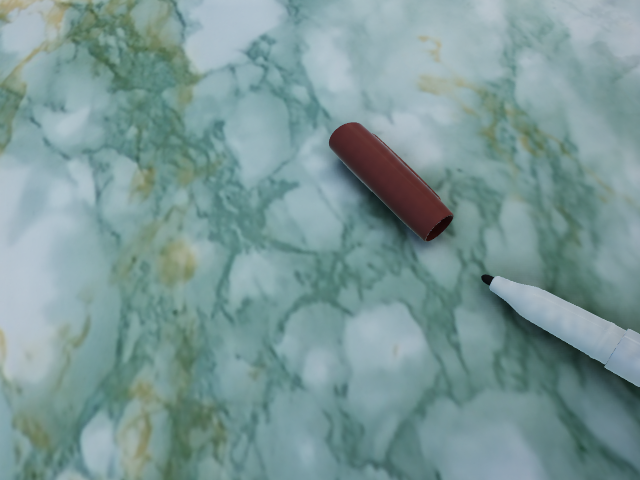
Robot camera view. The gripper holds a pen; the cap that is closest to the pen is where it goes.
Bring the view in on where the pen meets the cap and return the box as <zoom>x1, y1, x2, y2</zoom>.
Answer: <zoom>390, 170, 610, 390</zoom>
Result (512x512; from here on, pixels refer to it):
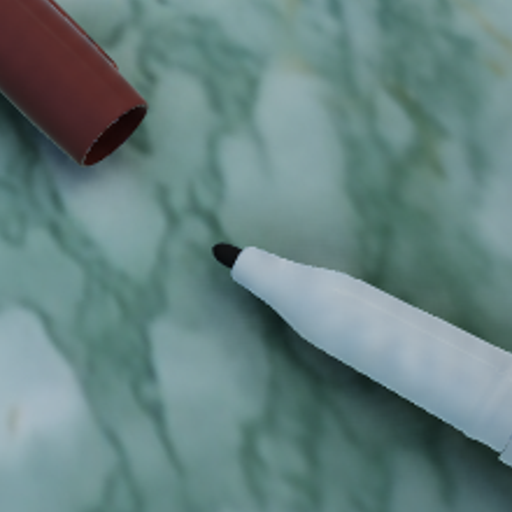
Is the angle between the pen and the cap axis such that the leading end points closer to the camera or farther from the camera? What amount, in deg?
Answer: farther, 9°
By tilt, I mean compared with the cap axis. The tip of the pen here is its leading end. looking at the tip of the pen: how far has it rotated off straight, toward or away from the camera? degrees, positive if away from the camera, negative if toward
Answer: +9°
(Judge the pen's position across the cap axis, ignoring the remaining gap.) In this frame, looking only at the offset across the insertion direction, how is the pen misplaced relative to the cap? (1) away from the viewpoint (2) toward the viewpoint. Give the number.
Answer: 1
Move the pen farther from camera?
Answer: No
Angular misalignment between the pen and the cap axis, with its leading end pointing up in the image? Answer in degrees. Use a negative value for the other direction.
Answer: -17
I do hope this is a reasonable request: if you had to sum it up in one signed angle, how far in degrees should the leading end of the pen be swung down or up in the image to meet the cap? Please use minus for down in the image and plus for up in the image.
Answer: +17°
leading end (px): [213, 247]
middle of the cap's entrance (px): [115, 136]
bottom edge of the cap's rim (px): [85, 164]
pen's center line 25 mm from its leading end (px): [442, 369]
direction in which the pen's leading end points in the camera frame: [-0.69, -0.43, 0.57]
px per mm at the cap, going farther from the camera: 2.2
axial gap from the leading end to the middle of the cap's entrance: 16.2 mm
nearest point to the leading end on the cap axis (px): [218, 237]
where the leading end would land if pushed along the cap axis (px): [111, 147]
